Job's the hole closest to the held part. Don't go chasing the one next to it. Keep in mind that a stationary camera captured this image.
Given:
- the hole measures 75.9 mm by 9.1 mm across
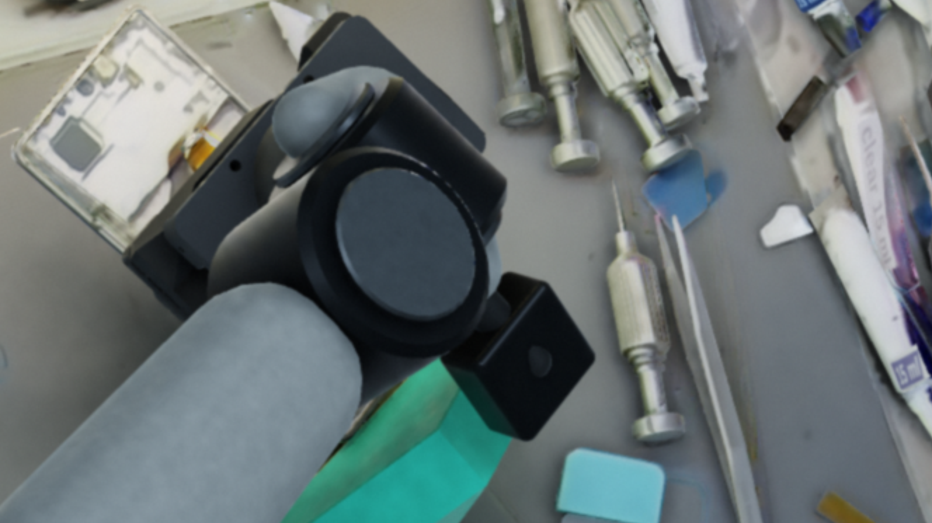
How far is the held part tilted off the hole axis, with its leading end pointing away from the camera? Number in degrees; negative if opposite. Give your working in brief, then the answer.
Leading end at (401, 372)
50 mm back along its center line: (301, 283)
If it were straight, that would be at (316, 274)
The difference has a component of 4.5 px away from the camera
At about 0.78 px/mm, that's 4.5 / 0.78 = 5.8 mm
Its back end leans asin(5.8 / 50) = 7° that way, so its leading end points towards the camera
Final answer: -7
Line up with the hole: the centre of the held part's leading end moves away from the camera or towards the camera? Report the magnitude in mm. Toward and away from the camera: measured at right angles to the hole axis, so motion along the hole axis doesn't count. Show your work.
Leading end at (401, 372), hole at (363, 417)
Gap along the axis ≈ 2.8 mm
Pushed straight in, it lands at (406, 378)
Its miss has a component of 1.5 px away from the camera
Scale that way ≈ 0.88 px/mm
Offset = 1.5 / 0.88 = 1.7 mm
Final answer: Towards, 1.7 mm
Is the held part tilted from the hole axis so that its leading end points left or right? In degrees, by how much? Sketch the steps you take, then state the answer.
Leading end at (401, 372)
50 mm back along its center line: (301, 283)
If it were straight, that would be at (316, 274)
The difference has a component of 16.3 px left
At about 2.75 px/mm, that's 16.3 / 2.75 = 5.9 mm
Its back end leans asin(5.9 / 50) = 7° that way, so its leading end points right
Final answer: Right, 7°
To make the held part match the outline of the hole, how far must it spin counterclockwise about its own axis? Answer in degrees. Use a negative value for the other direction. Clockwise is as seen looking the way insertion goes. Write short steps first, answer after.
Across its leading end, its midline runs from (346, 445) to (456, 302)
Matched to the hole, that would run from (343, 445) to (459, 301)
So it's rolled about 5° counterclockwise
Final answer: -5
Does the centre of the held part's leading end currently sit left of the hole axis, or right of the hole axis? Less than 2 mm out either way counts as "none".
Right
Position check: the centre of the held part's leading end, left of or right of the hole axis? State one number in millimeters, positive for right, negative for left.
+21.5
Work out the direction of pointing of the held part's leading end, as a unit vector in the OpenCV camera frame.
[0.72, 0.65, 0.24]
